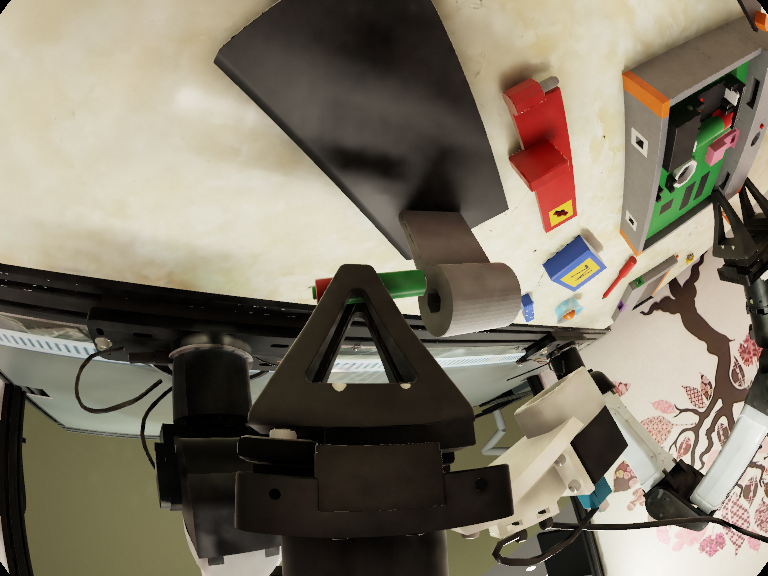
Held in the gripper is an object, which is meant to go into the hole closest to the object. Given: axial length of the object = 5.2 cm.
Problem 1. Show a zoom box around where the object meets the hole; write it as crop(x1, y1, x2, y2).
crop(340, 210, 460, 330)
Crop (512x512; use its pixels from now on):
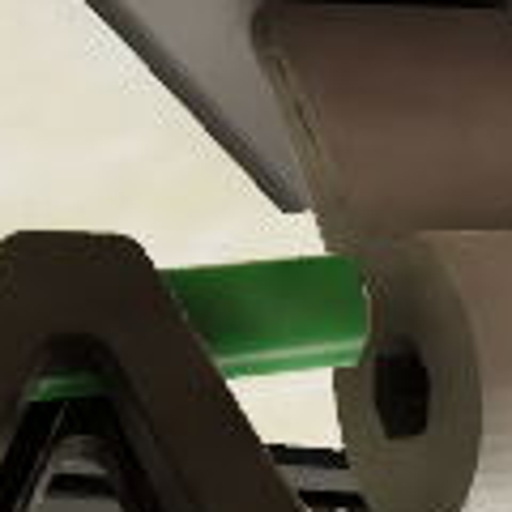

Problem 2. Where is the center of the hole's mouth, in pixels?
(400, 389)

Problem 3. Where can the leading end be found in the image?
(350, 308)

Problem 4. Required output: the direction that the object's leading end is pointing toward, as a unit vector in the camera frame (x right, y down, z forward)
[0.97, -0.10, 0.24]

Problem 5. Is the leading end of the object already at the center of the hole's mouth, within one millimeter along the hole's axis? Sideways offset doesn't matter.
No

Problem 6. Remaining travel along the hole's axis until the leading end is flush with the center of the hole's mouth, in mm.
5.6 mm

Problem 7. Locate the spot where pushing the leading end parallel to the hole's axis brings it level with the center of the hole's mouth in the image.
(393, 305)

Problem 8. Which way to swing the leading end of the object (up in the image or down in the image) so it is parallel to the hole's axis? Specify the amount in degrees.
Down, 1.3°

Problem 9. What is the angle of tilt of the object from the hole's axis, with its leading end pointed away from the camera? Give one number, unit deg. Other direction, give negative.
-6.2

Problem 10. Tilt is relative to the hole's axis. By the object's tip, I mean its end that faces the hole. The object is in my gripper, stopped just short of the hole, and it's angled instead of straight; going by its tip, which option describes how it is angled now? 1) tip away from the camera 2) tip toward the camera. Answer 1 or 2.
2
